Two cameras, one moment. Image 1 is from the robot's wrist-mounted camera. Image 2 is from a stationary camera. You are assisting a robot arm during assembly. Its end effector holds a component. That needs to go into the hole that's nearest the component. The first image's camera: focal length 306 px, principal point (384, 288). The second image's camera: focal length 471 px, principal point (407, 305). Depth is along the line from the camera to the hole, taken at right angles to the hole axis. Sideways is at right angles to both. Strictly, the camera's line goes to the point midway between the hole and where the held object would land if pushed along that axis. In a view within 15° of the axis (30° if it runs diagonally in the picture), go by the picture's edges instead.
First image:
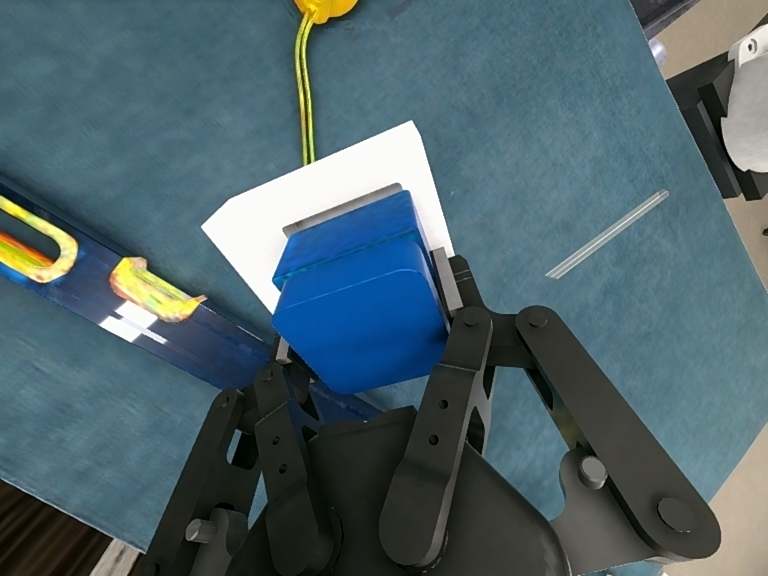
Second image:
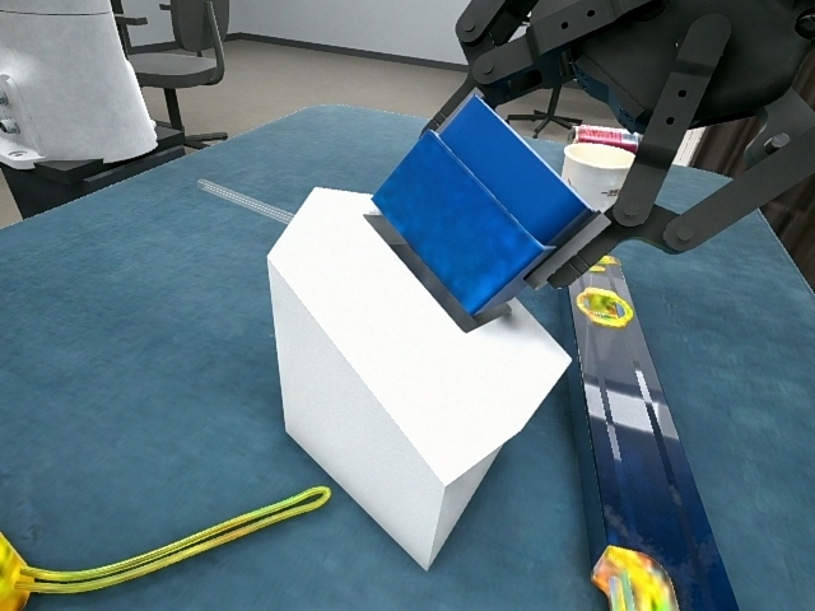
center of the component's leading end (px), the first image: (371, 263)
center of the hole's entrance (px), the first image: (363, 258)
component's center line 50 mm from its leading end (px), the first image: (371, 335)
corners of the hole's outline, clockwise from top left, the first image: (280, 228), (399, 180), (436, 284), (337, 315)
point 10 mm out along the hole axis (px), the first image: (363, 268)
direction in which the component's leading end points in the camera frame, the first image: [-0.02, -0.64, 0.77]
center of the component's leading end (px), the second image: (447, 253)
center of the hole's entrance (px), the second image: (444, 266)
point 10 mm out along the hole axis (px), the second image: (459, 250)
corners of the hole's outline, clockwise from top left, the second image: (360, 213), (429, 218), (513, 310), (465, 334)
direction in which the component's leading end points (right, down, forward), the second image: [-0.65, 0.65, 0.40]
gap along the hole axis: 4.3 mm
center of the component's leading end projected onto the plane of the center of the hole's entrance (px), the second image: (441, 260)
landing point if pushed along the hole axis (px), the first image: (371, 259)
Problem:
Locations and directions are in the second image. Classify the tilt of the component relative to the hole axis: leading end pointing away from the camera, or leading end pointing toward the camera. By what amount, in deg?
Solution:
toward, 2°
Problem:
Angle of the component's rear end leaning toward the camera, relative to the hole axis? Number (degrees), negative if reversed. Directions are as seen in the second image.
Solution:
-2
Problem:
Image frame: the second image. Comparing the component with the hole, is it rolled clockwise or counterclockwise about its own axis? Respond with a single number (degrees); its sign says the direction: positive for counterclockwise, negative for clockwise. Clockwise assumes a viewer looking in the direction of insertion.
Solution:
1
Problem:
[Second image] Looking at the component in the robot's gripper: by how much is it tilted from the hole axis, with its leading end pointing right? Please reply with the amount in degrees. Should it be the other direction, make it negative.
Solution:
-1
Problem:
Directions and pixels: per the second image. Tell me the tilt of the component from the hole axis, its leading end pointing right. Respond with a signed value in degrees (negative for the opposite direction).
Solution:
-1
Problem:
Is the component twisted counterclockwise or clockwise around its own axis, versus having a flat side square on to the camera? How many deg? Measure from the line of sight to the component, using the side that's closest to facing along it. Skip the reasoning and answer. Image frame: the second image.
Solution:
clockwise, 15°
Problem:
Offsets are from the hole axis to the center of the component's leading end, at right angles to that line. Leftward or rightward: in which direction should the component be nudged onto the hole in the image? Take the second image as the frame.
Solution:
Rightward
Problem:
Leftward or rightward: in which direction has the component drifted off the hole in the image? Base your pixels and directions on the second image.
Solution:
Leftward
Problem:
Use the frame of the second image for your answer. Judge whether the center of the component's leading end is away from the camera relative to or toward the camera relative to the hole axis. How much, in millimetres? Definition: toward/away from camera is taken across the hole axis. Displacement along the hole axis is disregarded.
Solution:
away, 3.3 mm
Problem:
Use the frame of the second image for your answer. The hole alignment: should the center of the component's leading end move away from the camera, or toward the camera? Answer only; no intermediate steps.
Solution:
toward
